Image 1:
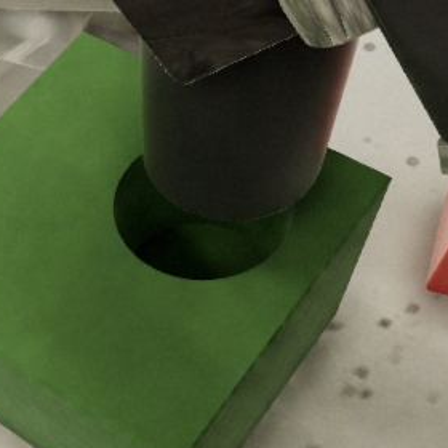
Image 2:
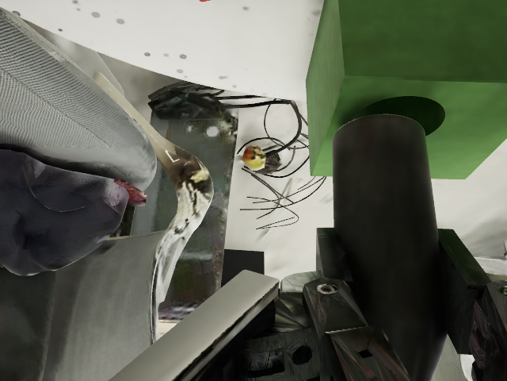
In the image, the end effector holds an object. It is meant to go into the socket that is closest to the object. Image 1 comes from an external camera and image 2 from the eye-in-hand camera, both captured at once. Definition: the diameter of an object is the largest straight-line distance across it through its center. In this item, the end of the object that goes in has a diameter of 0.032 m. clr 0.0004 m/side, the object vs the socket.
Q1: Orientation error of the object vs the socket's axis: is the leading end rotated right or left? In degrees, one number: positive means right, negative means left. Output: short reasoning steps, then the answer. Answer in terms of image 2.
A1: Leading end at [377, 137]
50 mm back along its center line: [387, 278]
If it were straight, that would be at [393, 278]
The difference has a component of 5.5 px left
At about 3.34 px/mm, that's 5.5 / 3.34 = 1.6 mm
Its rear end leans asin(1.6 / 50) = 2° that way, so its leading end points right
Answer: 2
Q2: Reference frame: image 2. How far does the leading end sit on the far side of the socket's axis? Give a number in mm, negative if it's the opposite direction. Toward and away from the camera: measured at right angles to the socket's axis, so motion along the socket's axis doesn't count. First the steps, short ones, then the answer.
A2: Image 2: leading end at [377, 137], socket at [396, 122]
Image 1: leading end at [231, 153], socket at [202, 203]
Let g be the gap along the axis, d the offset away from image 2's camera, and s the offset to the right in image 2
s ≈ -7.0 mm
In image 2 it looks 3.9 mm out along the axis: 0.86 g + 0.51 d + 0.01 s = 3.9
In image 1 it looks 4.4 mm across the axis (right is positive): -0.98 d - 0.18 s = 4.4
Solving: g = 6.5 mm, d = -3.2 mm
Answer: -3.2
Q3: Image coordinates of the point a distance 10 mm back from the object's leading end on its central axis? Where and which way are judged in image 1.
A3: [236, 111]
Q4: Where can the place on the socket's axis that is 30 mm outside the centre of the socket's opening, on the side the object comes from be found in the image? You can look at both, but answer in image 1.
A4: [211, 78]
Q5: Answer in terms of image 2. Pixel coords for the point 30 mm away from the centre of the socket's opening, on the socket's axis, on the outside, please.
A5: [406, 200]
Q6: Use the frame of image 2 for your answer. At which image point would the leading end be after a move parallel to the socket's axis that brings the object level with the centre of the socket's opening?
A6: [375, 121]
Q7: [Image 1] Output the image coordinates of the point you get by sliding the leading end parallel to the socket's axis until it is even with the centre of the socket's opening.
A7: [228, 177]
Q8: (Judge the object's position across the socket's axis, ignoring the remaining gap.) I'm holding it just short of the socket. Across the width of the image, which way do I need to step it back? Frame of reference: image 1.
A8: To the left.
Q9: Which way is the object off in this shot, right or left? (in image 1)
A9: It's off to the right.
